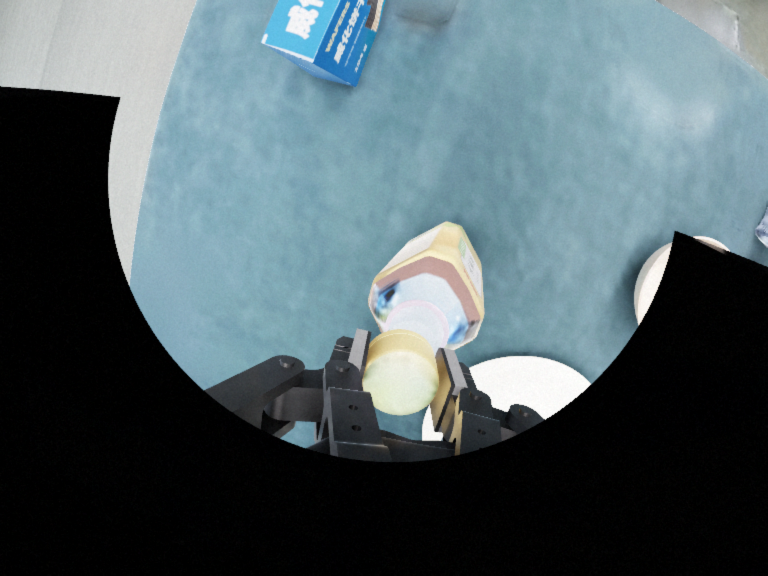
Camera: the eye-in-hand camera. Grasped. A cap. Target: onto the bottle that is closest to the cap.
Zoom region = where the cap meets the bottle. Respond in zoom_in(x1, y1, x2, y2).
zoom_in(350, 310, 470, 430)
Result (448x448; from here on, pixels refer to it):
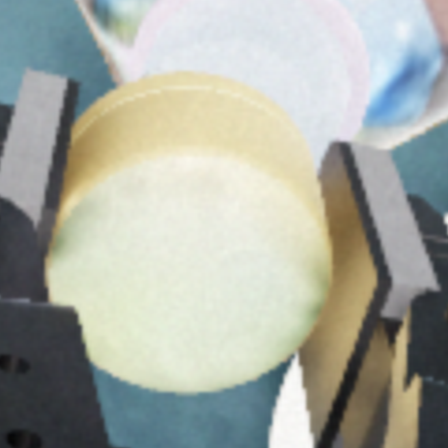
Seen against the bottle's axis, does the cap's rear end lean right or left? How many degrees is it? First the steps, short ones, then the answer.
Leading end at [184, 191]
20 mm back along its center line: [188, 275]
If it were straight, that would be at [149, 271]
The difference has a component of 37.2 px right
At about 9.17 px/mm, that's 37.2 / 9.17 = 4.1 mm
Its rear end leans asin(4.1 / 20) = 12° that way, so its leading end points left
So: 12 degrees right
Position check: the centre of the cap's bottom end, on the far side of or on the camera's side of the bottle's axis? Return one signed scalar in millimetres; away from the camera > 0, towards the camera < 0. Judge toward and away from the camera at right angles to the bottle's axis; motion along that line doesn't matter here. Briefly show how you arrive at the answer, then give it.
Leading end at [184, 191], bottle at [226, 137]
Gap along the axis ≈ 12.5 mm
Pushed straight on, it lands at [203, 149]
Its miss has a component of 19.6 px away from the camera
Scale that way ≈ 6.96 px/mm
Offset = 19.6 / 6.96 = 2.8 mm
So: +2.8
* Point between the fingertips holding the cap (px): [188, 202]
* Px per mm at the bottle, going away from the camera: 7.0
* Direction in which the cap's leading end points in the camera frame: [0.02, -0.29, 0.96]
